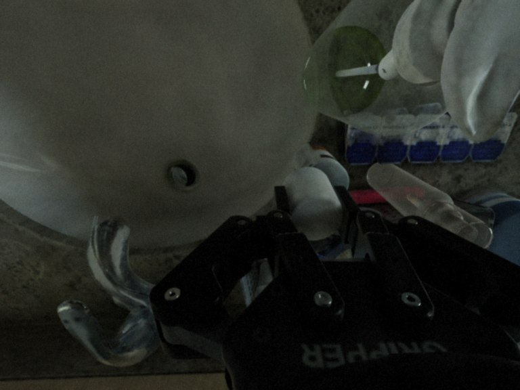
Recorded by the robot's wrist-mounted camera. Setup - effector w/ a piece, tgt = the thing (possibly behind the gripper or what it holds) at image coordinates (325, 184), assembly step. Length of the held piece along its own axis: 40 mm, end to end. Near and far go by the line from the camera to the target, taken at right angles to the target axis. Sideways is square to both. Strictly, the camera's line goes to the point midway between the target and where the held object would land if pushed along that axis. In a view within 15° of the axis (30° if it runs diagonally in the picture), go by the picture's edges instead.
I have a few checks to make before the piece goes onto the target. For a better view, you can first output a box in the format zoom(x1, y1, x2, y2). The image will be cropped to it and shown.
zoom(240, 100, 390, 250)
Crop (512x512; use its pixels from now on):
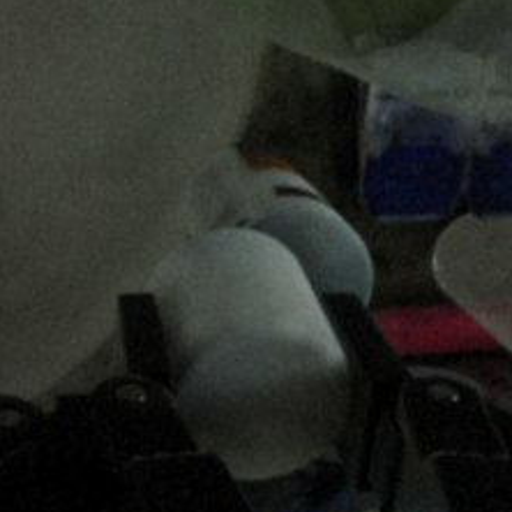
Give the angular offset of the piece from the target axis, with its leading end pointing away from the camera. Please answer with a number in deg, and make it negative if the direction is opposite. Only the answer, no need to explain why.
-6
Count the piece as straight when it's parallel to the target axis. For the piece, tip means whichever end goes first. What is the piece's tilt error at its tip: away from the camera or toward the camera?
The tip is off by 6° toward the camera.
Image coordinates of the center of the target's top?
(292, 288)
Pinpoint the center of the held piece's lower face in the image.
(224, 302)
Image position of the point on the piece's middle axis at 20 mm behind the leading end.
(238, 349)
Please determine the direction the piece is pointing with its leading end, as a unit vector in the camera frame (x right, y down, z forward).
[0.02, -0.48, 0.88]
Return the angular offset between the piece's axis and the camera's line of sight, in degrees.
28
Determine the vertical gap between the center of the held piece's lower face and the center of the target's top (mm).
4
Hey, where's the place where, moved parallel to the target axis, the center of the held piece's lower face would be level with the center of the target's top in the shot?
(221, 295)
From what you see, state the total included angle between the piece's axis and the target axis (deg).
6
